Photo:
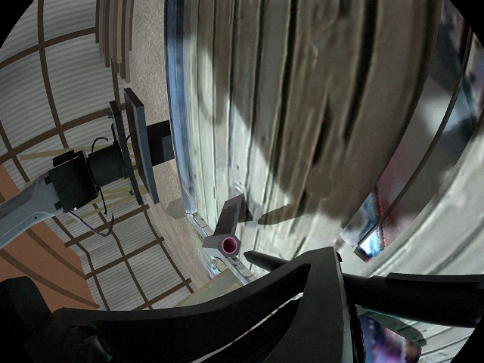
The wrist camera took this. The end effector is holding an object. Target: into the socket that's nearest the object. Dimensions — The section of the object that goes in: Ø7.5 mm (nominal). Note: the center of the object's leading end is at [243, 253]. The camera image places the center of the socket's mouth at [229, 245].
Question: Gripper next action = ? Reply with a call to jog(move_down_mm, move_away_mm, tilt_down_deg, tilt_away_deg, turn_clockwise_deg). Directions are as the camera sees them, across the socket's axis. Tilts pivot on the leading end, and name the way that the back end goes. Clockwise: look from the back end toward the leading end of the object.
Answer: jog(-4.7, -9.8, -6, 9, 0)
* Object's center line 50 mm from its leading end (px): [285, 268]
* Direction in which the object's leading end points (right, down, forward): [-0.33, 0.21, 0.92]
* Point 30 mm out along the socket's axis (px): [255, 245]
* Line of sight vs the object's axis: 22°
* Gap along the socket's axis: 0.12 cm
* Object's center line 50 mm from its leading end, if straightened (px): [300, 255]
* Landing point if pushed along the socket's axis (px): [243, 253]
